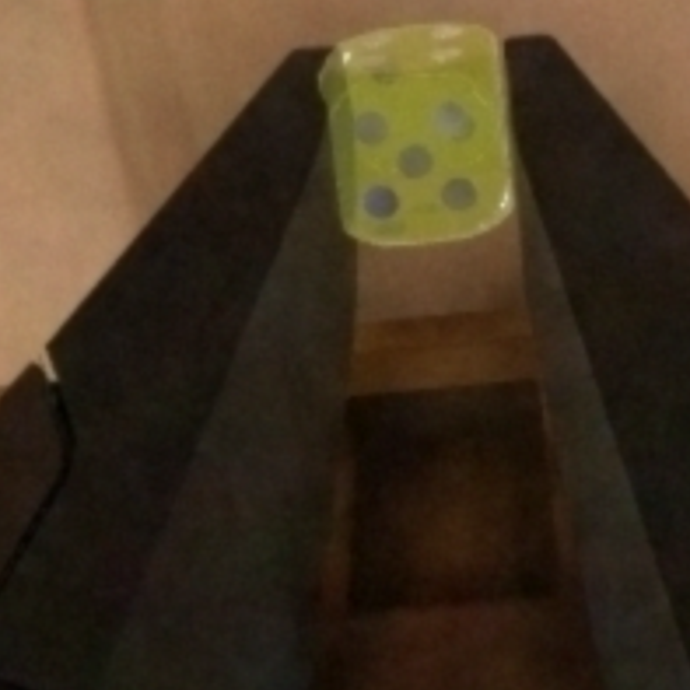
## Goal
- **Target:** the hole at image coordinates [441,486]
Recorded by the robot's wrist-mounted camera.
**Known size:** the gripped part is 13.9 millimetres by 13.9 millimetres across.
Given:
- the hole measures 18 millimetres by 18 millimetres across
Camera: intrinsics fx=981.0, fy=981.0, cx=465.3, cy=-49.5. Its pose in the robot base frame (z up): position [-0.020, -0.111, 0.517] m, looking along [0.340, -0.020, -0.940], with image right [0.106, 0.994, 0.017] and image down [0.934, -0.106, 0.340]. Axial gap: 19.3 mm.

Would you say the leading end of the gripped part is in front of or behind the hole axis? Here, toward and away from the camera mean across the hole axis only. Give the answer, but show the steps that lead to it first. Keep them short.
Leading end at (429, 206), hole at (441, 486)
Gap along the axis ≈ 19.3 mm
Pushed straight in, it lands at (454, 350)
Its miss has a component of 129.3 px away from the viewer
Scale that way ≈ 10.52 px/mm
Offset = 129.3 / 10.52 = 12.3 mm
Answer: Behind

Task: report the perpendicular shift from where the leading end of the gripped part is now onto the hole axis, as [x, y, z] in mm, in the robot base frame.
[2.8, -1.4, 12.3]

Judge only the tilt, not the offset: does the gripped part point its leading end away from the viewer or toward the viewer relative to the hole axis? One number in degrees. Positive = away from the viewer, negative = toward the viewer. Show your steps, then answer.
If it were straight, the gripped part would be seen about 43° from end-on
It's seen about 65° from end-on
Its tail end leans 65 - 43 = 22° away from the viewer, so its leading end points toward the viewer
Answer: -22

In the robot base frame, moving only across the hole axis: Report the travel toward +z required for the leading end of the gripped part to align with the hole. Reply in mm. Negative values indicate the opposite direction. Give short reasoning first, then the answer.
Move to the right ≈ -3.3 mm, along [-0.03, 0.99, -0.14]
Move away from the viewer ≈ -12.3 mm, along [-0.22, -0.15, -0.96]
z: -3.3 × -0.14 + -12.3 × -0.96 = 12.3 mm
Answer: 12.3

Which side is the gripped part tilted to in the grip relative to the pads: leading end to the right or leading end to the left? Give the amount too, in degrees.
2° right

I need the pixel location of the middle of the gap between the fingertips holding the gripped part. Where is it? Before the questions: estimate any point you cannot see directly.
(423, 96)

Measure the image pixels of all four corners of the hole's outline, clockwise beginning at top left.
(341, 396), (539, 377), (563, 595), (325, 616)

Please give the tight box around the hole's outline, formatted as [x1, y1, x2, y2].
[325, 377, 563, 616]

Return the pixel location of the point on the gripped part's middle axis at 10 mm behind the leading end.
(415, 92)

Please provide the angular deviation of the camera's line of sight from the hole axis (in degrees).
29

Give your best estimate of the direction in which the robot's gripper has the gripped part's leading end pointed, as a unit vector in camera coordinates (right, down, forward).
[0.11, 0.98, 0.19]

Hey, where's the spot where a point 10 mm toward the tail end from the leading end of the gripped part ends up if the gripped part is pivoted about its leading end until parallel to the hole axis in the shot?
(414, 116)
